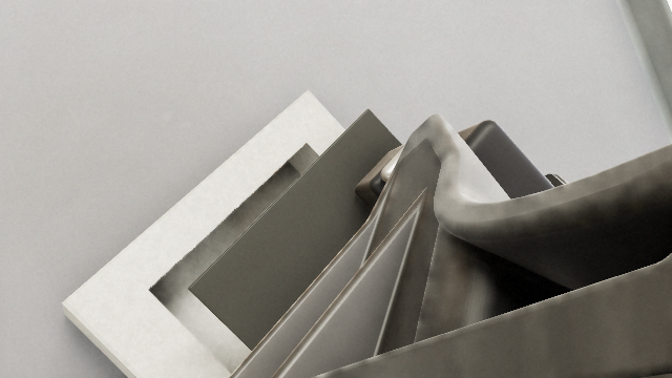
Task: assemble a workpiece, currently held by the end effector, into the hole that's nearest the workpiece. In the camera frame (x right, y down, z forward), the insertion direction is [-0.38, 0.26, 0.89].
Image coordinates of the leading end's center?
[357, 269]

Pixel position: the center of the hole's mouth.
[299, 277]

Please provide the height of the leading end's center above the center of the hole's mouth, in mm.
33

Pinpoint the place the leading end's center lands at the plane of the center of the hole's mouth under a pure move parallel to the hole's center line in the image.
[315, 284]

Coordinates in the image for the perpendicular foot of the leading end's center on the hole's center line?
[338, 262]

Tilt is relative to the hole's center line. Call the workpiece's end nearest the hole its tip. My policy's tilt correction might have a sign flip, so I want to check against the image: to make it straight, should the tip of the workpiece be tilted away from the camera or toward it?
The tip should be tilted toward the camera.

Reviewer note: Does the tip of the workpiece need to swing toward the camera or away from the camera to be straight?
The tip needs to swing 8° toward the camera.

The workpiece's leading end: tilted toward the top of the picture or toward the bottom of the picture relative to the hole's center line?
up

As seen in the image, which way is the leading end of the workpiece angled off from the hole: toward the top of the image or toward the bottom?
top

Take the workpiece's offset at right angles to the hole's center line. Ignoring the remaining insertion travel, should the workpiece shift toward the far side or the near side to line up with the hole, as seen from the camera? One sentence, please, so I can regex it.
It should shift toward the near side.

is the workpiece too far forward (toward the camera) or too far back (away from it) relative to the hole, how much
too far back, 5 mm

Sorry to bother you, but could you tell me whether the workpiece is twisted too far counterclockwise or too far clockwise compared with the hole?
Counterclockwise

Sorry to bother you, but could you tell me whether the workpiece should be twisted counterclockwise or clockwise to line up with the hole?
Clockwise

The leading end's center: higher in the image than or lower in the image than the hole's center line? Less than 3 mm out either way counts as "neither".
lower

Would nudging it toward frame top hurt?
No
